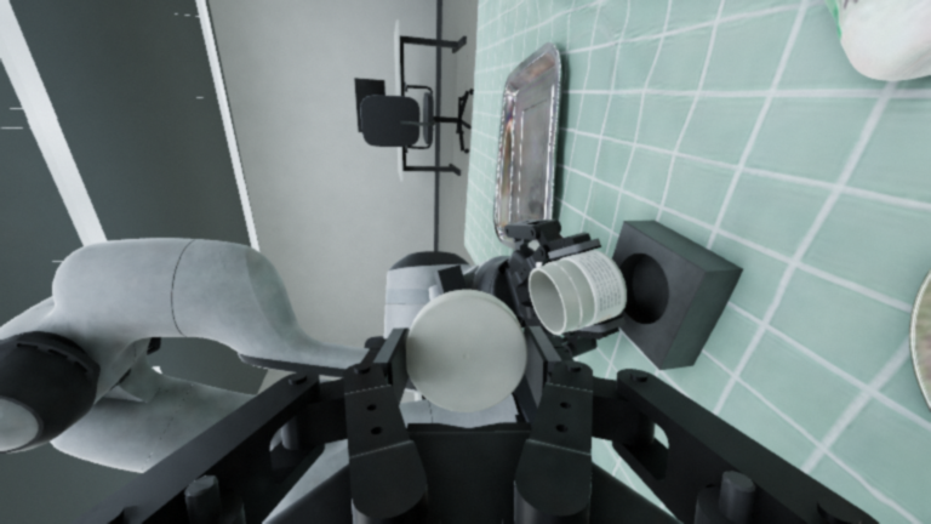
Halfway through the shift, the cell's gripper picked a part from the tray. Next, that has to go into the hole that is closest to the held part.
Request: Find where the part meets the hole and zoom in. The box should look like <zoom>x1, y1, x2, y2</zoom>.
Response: <zoom>490, 180, 680, 370</zoom>
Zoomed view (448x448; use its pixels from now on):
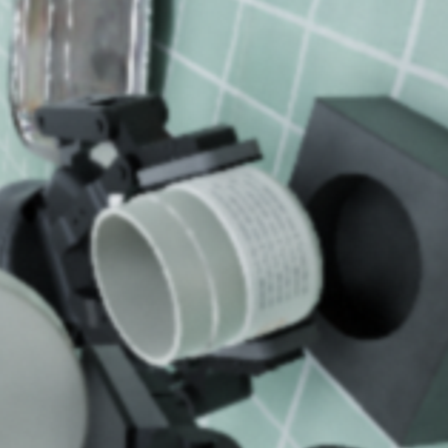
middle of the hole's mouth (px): [353, 256]
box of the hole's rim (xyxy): [298, 172, 421, 340]
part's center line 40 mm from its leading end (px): [150, 280]
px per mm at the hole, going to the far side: 2.4
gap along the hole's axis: 29.6 mm
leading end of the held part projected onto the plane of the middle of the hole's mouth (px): [353, 235]
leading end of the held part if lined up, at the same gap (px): [268, 262]
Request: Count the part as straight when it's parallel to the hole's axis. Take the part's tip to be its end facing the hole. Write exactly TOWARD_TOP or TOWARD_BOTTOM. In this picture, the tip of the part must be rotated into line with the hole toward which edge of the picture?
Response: TOWARD_BOTTOM
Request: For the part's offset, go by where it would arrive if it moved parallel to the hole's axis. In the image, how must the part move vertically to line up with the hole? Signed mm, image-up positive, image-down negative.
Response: -6.2 mm
